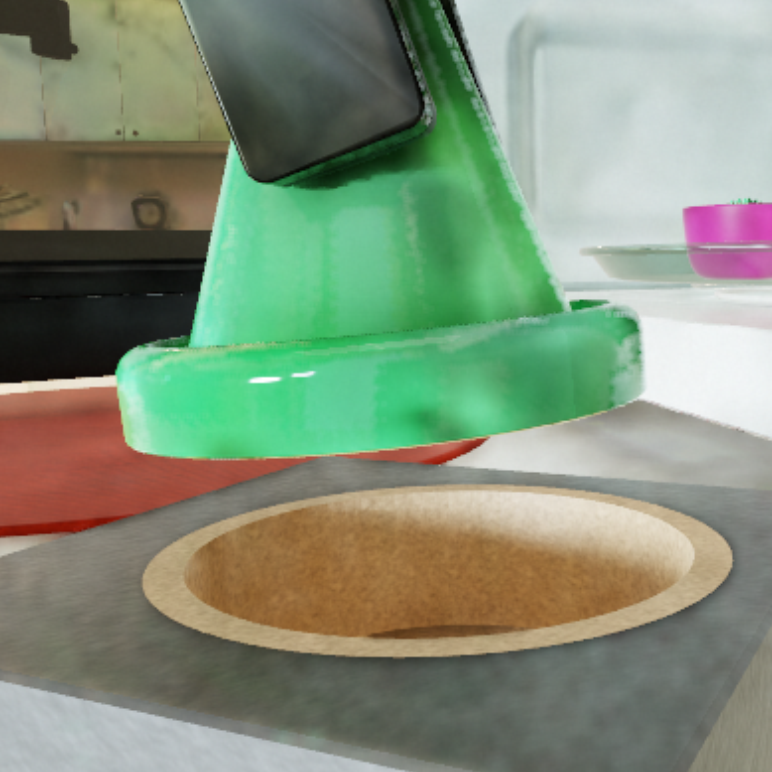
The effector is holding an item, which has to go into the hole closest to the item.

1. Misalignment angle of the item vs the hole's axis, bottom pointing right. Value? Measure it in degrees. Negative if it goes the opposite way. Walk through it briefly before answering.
Bottom at x=394, y=408
30 mm back along its center line: x=369, y=185
If it were straight, that would be at x=384, y=184
The difference has a component of 15.7 px left
At about 7.58 px/mm, that's 15.7 / 7.58 = 2.1 mm
Its upper end leans asin(2.1 / 30) = 4° that way, so its bottom points right
So: 4
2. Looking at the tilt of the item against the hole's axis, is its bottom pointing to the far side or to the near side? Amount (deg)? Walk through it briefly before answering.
If it were straight, the item would be seen about 82° from end-on
It's seen about 83° from end-on
Its upper end leans 83 - 82 = 1° to the far side, so its bottom points to the near side
So: near side, 1°
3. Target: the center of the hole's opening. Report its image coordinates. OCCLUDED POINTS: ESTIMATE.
x=443, y=547
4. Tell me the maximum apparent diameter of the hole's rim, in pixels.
511 px
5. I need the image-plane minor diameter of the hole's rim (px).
146 px
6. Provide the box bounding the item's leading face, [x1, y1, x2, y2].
[126, 374, 646, 460]
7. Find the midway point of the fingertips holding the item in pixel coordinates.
x=406, y=186
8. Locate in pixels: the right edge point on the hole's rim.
x=685, y=536
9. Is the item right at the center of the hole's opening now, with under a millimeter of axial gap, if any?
no
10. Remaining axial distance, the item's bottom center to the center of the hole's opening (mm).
20.3 mm
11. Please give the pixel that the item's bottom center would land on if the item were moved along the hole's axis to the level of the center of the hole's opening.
x=399, y=549
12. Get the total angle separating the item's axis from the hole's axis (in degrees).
4°
